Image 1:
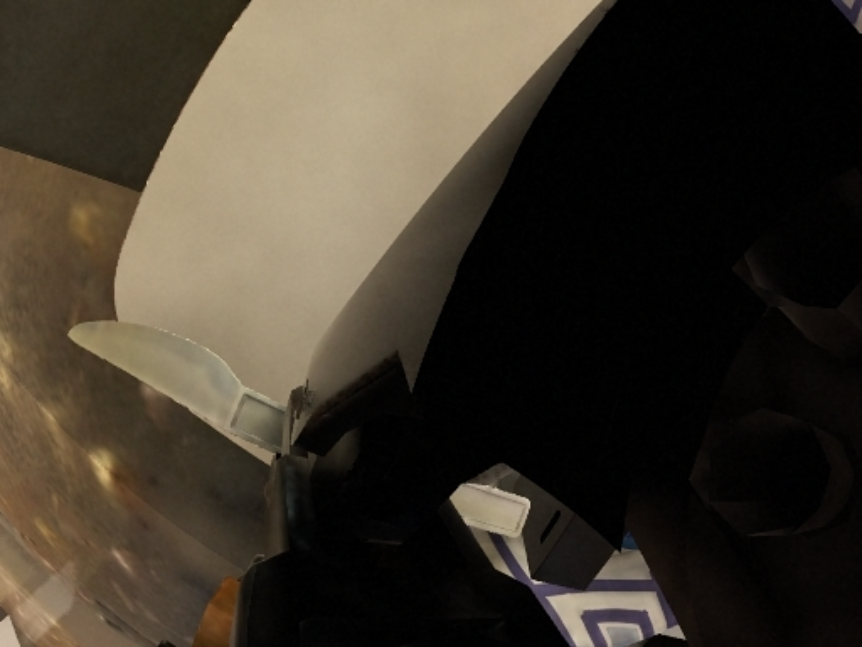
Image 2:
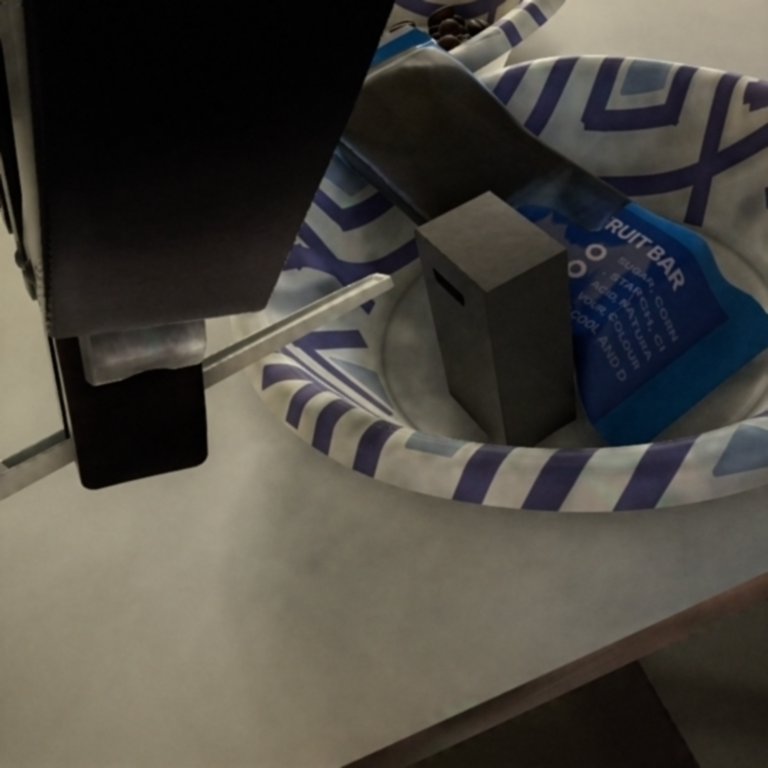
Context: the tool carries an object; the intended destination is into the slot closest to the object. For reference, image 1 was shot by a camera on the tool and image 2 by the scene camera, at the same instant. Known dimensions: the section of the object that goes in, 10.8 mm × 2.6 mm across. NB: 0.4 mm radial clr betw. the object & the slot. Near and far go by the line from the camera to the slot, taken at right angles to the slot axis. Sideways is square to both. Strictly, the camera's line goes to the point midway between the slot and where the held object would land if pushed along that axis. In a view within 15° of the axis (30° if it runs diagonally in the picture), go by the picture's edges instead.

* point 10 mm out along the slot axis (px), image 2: x=405, y=310
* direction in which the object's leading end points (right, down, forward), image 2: [0.85, -0.48, 0.20]
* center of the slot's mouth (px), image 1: x=550, y=526
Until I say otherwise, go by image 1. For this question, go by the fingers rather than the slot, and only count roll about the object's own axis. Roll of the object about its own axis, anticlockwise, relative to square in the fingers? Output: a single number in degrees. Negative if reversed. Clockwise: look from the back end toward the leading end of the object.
+24.4
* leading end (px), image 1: x=524, y=519
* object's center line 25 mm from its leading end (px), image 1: x=431, y=489
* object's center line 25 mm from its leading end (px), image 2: x=270, y=341
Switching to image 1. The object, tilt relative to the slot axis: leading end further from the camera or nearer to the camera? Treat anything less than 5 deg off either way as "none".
none
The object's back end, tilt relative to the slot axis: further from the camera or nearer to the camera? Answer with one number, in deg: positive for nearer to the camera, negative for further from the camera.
-0.7
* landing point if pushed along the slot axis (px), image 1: x=561, y=529
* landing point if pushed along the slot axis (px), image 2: x=433, y=253
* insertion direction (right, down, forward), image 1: [0.93, 0.37, 0.01]
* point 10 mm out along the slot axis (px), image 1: x=517, y=517
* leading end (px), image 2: x=385, y=279
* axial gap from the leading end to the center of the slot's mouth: 10.9 mm
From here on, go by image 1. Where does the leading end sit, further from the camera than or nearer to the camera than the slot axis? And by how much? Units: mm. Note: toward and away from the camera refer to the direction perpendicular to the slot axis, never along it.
7.2 mm nearer
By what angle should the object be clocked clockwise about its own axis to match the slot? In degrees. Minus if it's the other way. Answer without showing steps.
+28.3
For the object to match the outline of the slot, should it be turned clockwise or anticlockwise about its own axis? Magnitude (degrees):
28.3 deg clockwise
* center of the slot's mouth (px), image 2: x=448, y=287
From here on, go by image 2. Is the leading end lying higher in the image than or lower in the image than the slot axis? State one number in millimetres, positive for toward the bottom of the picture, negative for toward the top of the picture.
-7.1
